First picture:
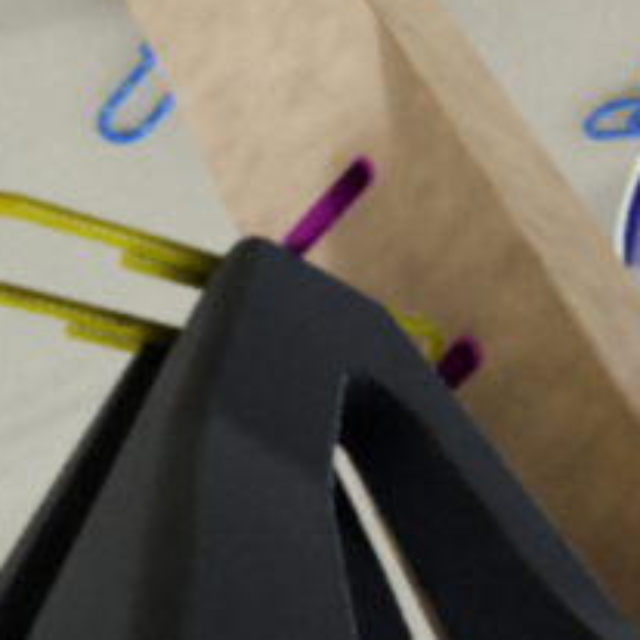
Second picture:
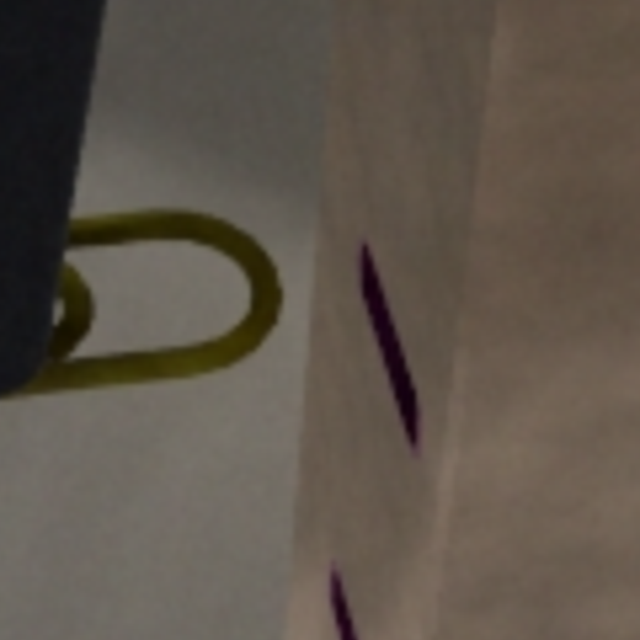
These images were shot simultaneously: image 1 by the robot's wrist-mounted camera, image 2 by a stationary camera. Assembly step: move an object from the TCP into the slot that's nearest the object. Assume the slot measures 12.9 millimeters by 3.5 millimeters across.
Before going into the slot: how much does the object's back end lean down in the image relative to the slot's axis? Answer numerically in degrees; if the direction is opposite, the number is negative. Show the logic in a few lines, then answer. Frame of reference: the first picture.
Leading end at (425, 371)
30 mm back along its center line: (160, 301)
If it were straight, that would be at (164, 293)
The difference has a component of 8.1 px down in the image
At about 13.84 px/mm, that's 8.1 / 13.84 = 0.6 mm
Its back end leans asin(0.6 / 30) = 1° that way, so its leading end points up in the image
=> 1
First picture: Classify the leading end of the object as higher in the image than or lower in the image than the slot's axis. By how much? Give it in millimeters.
Higher, 1.9 mm
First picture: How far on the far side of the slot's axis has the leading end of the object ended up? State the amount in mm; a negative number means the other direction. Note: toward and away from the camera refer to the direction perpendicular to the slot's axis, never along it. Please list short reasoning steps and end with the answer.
The first picture: leading end at (425, 371), slot at (425, 394)
The second picture: leading end at (279, 280), slot at (388, 342)
Let g be the gap along the axis, d the offset away from the first picture's camera, and s the offset downward in the first picture
s ≈ -1.9 mm
In the first picture it looks 0.6 mm out along the axis: 0.65 g + 0.76 d + 0.01 s = 0.6
In the second picture it looks 5.1 mm out along the axis: 0.98 g + 0.03 d - 0.21 s = 5.1
Solving: g = 4.9 mm, d = -3.4 mm
=> -3.4
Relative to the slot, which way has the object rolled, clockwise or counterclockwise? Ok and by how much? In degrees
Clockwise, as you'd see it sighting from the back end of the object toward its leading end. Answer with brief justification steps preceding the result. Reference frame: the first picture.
Across its leading end, its midline runs from (397, 396) to (453, 346)
Matched to the slot, that would run from (398, 398) to (452, 344)
So it's rolled about 4° clockwise
=> Clockwise, 4 deg
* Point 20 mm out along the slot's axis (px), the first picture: (270, 351)
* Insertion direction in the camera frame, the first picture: [0.66, 0.19, 0.73]
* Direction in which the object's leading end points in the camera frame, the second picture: [0.96, -0.09, 0.26]
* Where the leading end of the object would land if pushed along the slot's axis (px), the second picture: (375, 271)
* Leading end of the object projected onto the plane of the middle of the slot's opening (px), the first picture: (459, 382)
